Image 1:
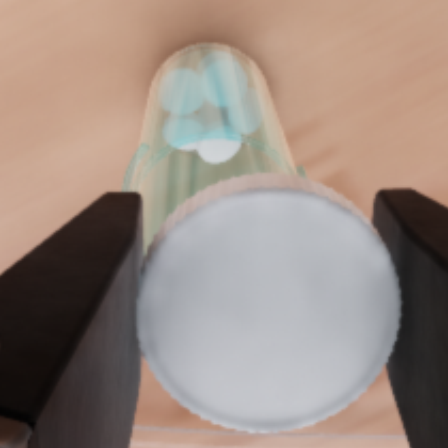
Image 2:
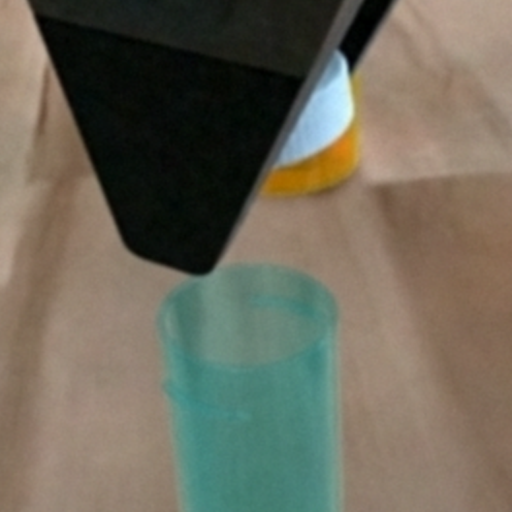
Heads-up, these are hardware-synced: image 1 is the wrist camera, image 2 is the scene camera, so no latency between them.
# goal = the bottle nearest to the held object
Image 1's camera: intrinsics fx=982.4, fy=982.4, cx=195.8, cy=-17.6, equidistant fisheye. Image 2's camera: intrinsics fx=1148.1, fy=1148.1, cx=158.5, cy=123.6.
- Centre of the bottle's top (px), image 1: (216, 218)
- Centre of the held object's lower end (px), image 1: (265, 294)
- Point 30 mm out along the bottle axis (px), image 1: (223, 327)
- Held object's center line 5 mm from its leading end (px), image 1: (268, 311)
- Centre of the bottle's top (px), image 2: (246, 313)
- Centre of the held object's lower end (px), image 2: (243, 126)
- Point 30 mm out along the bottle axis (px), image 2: (230, 97)
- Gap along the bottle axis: 24.0 mm
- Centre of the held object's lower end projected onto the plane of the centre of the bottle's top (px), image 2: (255, 292)
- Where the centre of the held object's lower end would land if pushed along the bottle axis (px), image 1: (252, 212)
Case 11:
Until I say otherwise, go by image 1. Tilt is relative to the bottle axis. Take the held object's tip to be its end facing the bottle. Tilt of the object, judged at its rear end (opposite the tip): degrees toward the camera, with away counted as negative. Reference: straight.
6°
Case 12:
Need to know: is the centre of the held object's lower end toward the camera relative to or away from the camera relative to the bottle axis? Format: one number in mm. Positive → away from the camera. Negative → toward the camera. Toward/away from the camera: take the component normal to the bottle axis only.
-0.2
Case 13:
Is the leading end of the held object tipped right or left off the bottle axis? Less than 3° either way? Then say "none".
none
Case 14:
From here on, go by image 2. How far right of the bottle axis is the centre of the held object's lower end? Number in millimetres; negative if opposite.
1.2
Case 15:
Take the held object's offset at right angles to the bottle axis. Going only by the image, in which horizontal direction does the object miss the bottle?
Rightward
